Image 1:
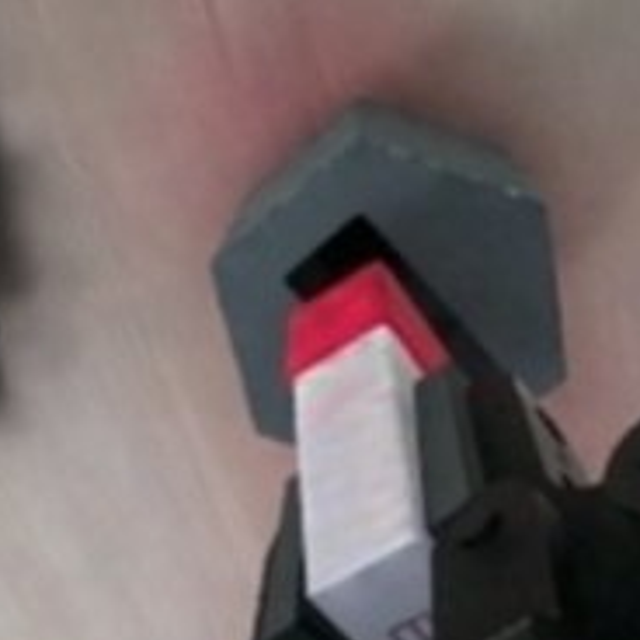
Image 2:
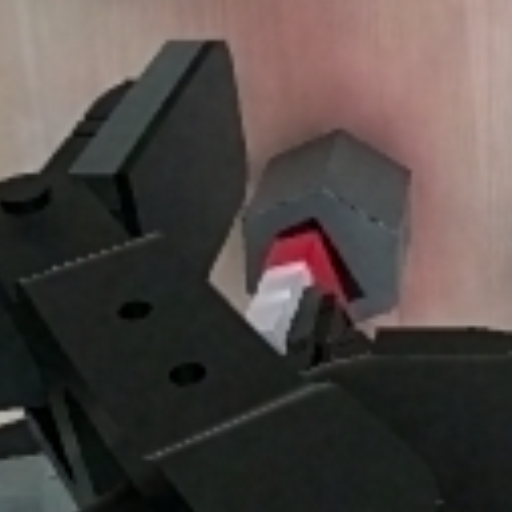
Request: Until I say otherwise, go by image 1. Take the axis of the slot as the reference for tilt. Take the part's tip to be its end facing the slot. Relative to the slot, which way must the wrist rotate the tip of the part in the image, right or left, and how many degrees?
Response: Right, 2 degrees

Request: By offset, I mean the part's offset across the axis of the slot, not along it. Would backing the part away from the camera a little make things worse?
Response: Yes

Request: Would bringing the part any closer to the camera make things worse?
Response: No

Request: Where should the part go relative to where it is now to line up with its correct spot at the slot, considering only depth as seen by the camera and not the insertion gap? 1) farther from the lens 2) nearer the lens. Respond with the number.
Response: 2

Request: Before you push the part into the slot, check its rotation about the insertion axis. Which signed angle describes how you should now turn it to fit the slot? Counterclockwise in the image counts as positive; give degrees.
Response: +8°

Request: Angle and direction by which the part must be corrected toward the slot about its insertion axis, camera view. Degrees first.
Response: 8° counterclockwise

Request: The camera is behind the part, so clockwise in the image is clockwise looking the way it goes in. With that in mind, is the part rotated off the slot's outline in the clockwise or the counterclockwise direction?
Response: It's rotated off in the clockwise direction.

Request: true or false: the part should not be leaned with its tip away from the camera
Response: false

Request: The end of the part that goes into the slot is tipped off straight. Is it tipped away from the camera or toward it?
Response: toward

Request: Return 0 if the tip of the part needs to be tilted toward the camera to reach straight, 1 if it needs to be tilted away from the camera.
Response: 1
